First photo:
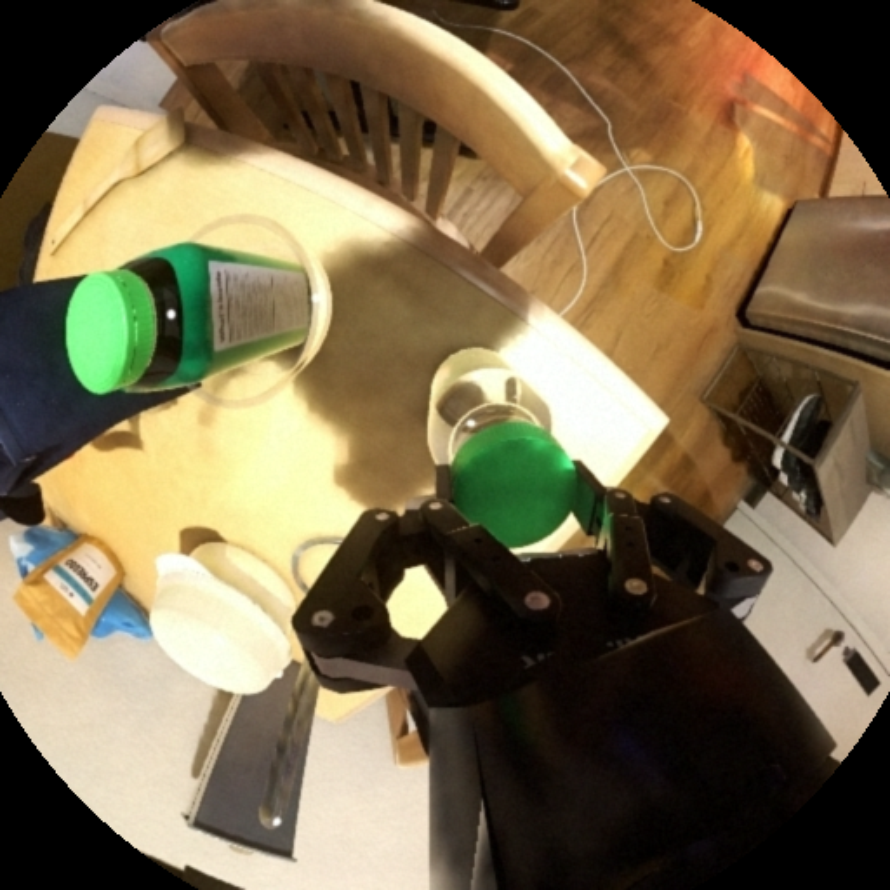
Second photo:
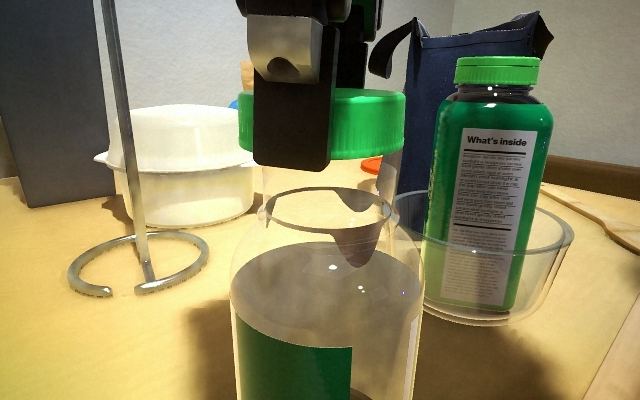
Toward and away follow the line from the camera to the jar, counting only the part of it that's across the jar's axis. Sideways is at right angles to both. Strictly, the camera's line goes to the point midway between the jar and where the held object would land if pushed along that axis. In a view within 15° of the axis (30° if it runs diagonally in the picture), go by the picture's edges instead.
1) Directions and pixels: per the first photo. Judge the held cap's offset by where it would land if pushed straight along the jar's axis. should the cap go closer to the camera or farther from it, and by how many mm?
closer to the camera, 3.3 mm
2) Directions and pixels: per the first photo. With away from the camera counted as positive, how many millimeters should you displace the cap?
-3.3 mm
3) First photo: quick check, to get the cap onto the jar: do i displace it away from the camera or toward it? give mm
toward the camera, 3.3 mm
